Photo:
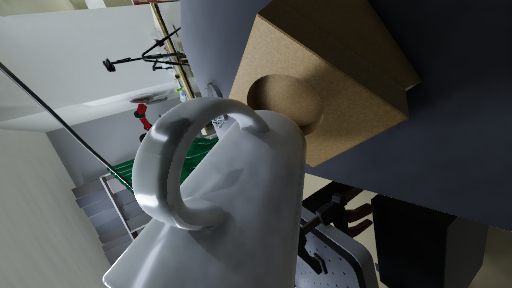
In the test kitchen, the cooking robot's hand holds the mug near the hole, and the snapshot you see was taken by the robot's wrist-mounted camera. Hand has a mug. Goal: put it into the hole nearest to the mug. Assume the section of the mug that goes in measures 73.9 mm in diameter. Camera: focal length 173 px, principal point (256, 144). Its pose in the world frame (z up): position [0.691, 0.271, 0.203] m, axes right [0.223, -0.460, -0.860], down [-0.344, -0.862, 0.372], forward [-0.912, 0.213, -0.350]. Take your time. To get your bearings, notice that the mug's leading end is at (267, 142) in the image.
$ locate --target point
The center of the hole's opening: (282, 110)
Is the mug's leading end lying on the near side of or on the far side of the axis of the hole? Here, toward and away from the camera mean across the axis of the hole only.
Far side
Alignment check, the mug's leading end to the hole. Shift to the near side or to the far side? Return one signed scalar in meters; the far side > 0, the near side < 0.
-0.0163
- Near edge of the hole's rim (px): (297, 78)
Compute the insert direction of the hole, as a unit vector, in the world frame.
[-0.16, 0.58, -0.80]
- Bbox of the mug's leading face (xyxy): [233, 109, 306, 168]
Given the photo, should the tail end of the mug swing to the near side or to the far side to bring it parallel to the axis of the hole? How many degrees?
Far side, 11°
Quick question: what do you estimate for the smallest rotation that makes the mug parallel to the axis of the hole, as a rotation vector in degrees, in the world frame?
[0, -9, -6]
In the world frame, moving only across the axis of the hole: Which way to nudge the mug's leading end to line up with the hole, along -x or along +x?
+x
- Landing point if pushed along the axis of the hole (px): (277, 121)
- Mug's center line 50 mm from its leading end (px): (249, 185)
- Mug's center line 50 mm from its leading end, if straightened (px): (245, 189)
